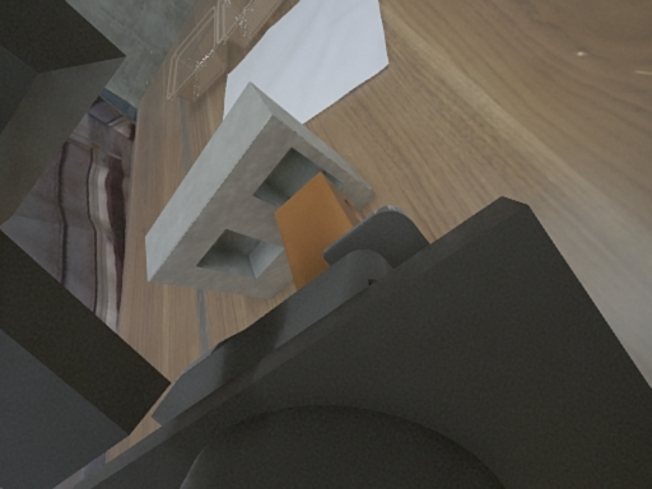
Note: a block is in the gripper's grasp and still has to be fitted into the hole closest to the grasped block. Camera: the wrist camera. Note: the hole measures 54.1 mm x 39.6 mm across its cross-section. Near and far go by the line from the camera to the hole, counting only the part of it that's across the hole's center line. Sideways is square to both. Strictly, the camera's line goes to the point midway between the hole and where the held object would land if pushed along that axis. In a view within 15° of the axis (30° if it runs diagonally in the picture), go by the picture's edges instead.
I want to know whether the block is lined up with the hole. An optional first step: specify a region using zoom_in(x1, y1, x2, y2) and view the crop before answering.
zoom_in(210, 110, 420, 320)
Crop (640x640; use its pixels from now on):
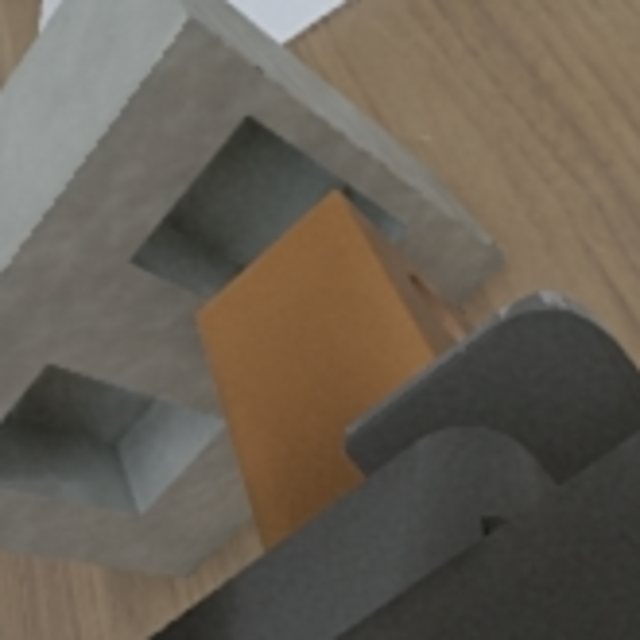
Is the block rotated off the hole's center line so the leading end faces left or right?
Right
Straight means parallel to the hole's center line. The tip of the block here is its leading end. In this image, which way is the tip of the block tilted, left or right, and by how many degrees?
Right, 4 degrees
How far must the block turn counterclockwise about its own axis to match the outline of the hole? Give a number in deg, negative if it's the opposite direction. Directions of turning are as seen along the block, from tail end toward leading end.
7
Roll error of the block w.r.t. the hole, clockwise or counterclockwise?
Clockwise
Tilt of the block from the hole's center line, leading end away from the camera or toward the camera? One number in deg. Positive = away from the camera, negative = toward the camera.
8
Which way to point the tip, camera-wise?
Toward the camera.
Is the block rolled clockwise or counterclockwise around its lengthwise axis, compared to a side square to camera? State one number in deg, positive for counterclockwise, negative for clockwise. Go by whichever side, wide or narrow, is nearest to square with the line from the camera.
18
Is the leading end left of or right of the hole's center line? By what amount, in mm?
Right, 3.4 mm
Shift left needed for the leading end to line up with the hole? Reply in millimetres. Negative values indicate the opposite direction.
3.4
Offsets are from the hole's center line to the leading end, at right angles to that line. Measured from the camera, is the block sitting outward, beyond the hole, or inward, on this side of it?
Outward
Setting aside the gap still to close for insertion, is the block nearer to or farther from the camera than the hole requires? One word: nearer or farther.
farther
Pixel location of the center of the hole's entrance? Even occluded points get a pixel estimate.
(278, 244)
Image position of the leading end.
(342, 319)
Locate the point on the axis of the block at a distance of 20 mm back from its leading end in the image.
(371, 377)
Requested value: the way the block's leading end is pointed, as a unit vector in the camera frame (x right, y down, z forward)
[-0.30, -0.66, 0.69]
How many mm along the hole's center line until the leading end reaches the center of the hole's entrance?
20.4 mm
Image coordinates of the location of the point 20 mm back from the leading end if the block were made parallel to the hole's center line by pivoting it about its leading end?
(382, 382)
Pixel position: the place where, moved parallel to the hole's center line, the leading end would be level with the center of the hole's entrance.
(307, 262)
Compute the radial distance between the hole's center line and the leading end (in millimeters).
10.2 mm
